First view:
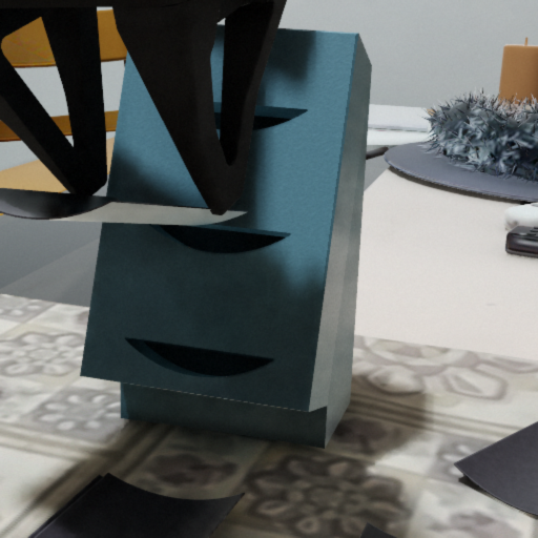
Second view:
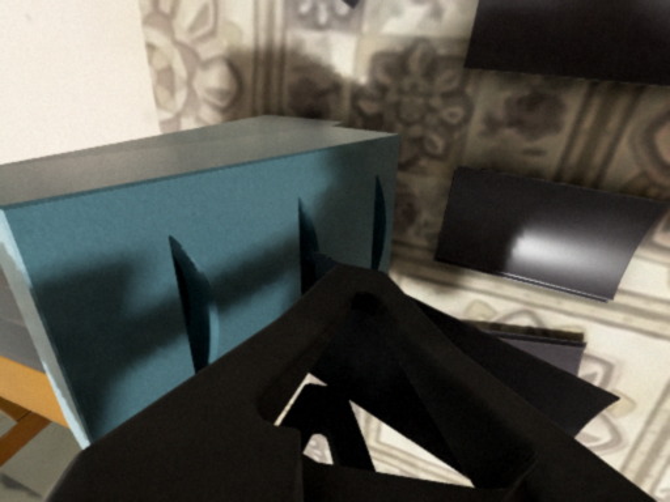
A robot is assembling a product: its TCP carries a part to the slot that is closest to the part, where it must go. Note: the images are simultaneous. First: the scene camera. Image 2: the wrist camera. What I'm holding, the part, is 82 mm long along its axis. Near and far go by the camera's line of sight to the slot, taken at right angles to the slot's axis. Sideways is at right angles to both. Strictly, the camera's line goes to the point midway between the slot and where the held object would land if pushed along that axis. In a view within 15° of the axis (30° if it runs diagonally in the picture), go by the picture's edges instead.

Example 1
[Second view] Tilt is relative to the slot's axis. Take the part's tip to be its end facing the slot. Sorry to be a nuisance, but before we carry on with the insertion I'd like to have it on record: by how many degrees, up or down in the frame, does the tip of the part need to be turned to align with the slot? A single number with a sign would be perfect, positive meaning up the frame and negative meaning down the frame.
-2.3°

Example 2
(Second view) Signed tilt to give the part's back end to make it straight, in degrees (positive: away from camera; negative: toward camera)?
-11.6°

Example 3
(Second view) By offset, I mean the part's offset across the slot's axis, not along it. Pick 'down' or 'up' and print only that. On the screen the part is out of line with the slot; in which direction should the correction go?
up

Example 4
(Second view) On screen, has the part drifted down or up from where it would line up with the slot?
Down

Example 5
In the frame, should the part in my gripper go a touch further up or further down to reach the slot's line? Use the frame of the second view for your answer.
up
